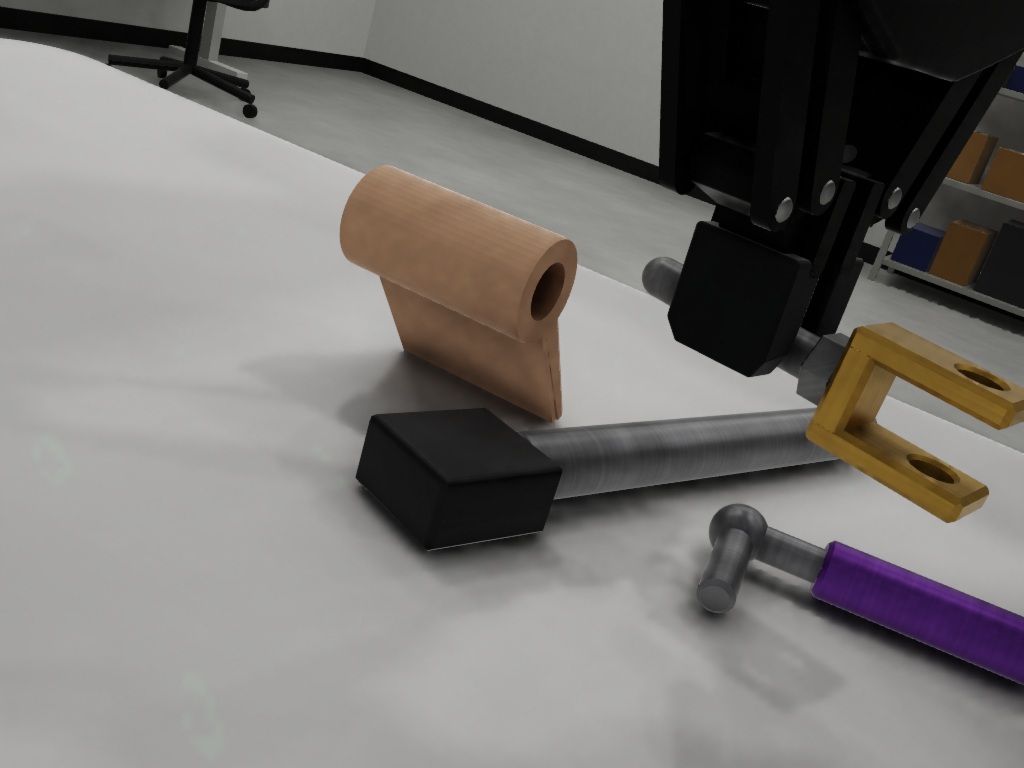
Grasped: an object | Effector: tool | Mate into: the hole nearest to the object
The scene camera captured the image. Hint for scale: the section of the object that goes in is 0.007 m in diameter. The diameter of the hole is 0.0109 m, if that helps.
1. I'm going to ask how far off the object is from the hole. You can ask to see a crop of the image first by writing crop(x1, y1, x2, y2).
crop(430, 130, 700, 400)
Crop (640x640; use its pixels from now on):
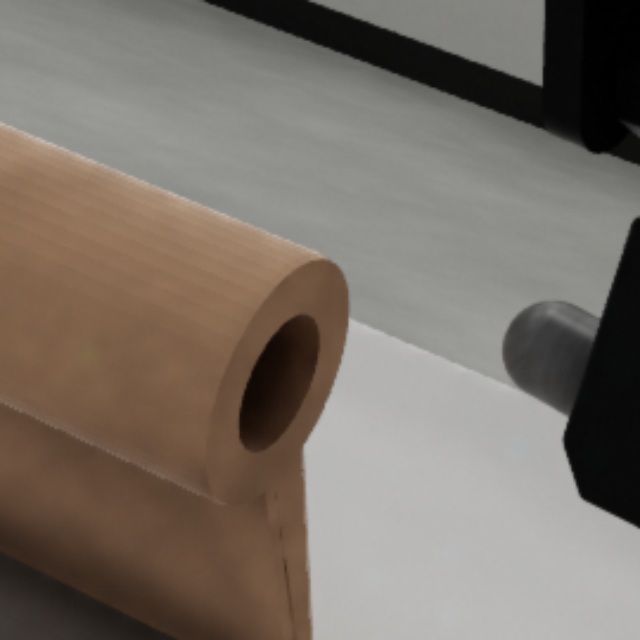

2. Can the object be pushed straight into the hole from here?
No. Swing the object's rear end 6° toward the top of the picture and 12° away from the viewer, pivoting on its leading end. Move the object 1.02 cm toward the bottom of the picture. Then slide it straight in.
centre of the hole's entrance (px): (279, 383)
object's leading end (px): (514, 329)
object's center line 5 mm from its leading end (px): (568, 359)
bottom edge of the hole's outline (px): (250, 452)
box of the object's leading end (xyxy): [487, 292, 541, 365]
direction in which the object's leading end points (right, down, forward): [-0.68, -0.48, 0.56]
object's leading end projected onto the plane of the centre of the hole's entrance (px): (336, 256)
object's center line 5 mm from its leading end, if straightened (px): (577, 355)
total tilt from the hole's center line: 13°
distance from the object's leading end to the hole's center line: 1.02 cm
